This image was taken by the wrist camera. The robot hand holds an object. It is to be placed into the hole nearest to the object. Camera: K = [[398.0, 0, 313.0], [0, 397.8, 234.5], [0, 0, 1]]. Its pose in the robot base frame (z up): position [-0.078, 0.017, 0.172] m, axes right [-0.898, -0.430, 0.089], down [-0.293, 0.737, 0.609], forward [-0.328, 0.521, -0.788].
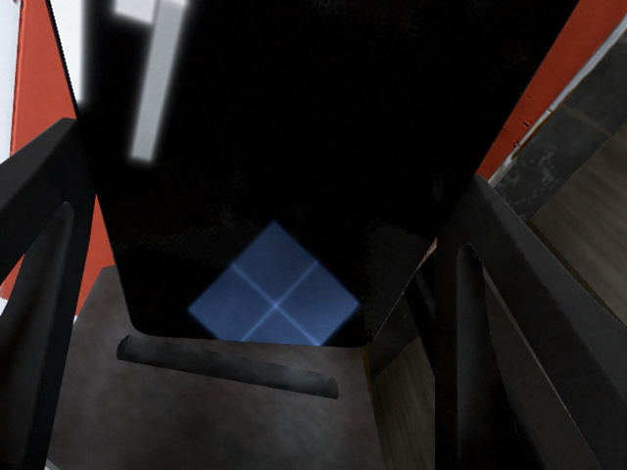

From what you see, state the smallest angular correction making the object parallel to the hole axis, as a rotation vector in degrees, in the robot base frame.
[10, 0, -15]
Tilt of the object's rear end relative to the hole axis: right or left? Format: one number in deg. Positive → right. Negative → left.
-10
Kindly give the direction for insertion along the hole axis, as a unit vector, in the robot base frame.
[0.00, 1.00, 0.00]
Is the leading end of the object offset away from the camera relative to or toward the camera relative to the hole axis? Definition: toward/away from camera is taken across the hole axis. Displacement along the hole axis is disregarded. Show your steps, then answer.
Leading end at (257, 334), hole at (238, 368)
Gap along the axis ≈ 17.5 mm
Pushed straight in, it lands at (240, 364)
Its miss has a component of 4.7 px away from the camera
Scale that way ≈ 2.36 px/mm
Offset = 4.7 / 2.36 = 2.0 mm
So: Away
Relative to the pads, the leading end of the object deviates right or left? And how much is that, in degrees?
0°
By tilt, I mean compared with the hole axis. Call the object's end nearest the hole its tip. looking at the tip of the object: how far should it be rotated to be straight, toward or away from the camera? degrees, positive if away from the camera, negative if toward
-15°
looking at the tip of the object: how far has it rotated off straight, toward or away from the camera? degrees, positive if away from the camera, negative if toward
+15°
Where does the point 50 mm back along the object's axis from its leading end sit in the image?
(275, 234)
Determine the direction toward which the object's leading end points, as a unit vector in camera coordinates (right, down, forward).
[-0.19, 0.68, 0.71]
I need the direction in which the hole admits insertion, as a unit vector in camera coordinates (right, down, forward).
[-0.43, 0.74, 0.52]
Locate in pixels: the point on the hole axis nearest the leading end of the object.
(255, 339)
